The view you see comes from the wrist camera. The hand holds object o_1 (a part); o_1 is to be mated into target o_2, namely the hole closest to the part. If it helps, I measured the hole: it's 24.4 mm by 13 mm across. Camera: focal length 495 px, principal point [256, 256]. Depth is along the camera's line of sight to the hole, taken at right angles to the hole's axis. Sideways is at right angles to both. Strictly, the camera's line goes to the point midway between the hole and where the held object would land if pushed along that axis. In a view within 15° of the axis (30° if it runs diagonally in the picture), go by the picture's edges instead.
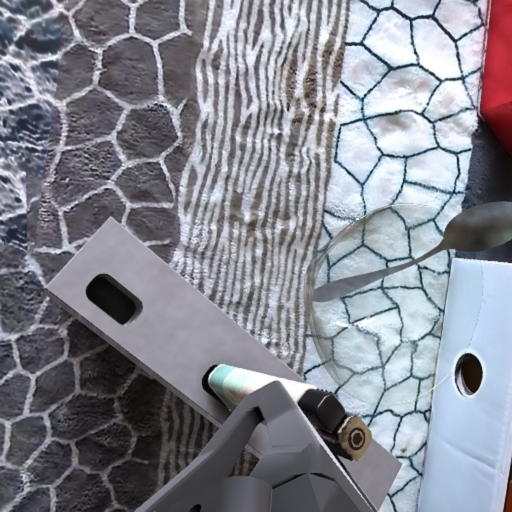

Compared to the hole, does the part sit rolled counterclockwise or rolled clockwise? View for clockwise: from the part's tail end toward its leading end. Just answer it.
Clockwise
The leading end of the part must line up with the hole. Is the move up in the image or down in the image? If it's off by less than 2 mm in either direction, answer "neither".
neither
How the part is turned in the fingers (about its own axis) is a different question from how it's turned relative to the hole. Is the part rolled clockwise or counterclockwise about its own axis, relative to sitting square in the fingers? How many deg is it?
1.8° counterclockwise
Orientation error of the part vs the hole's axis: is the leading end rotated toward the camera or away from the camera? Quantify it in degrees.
5.2° toward
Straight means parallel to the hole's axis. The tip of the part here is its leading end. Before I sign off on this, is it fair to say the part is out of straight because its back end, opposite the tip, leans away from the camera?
Yes
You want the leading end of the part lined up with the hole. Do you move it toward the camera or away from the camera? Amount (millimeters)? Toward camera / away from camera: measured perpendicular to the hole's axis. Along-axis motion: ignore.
0 mm
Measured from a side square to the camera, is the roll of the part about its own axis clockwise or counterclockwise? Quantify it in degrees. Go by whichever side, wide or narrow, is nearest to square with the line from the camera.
27.3° clockwise
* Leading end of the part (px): [229, 388]
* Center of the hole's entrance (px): [226, 388]
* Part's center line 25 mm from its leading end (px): [256, 397]
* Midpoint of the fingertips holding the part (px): [284, 416]
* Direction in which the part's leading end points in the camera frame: [-0.49, 0.09, 0.87]
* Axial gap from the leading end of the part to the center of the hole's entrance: 2 mm
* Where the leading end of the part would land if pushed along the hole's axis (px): [227, 388]
